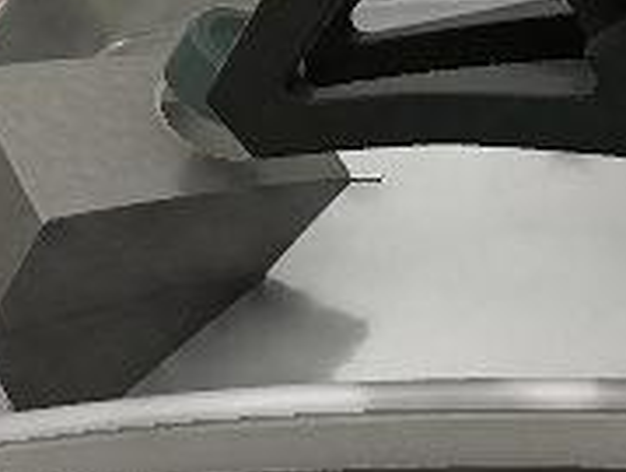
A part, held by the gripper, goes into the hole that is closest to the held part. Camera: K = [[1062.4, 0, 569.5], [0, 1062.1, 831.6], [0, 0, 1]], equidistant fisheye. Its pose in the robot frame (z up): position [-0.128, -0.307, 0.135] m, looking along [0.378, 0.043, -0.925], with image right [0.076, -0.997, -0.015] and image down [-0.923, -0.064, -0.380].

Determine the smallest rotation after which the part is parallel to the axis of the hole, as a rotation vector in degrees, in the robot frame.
[4, -1, -1]
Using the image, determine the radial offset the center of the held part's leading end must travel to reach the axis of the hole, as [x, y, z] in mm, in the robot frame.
[6.3, -1.8, -1.8]
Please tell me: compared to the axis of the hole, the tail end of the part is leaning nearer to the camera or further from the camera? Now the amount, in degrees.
further, 1°
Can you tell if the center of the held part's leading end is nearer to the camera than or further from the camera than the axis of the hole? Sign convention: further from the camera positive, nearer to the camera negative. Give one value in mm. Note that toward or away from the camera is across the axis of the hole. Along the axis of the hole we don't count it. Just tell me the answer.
-6.4
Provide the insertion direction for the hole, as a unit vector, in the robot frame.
[0.00, 0.71, -0.71]
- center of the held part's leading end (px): (219, 90)
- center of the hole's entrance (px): (215, 115)
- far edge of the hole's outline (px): (236, 88)
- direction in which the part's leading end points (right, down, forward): [-0.64, 0.26, 0.72]
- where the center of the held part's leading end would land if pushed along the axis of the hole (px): (192, 126)
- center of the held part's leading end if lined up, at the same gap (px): (243, 80)
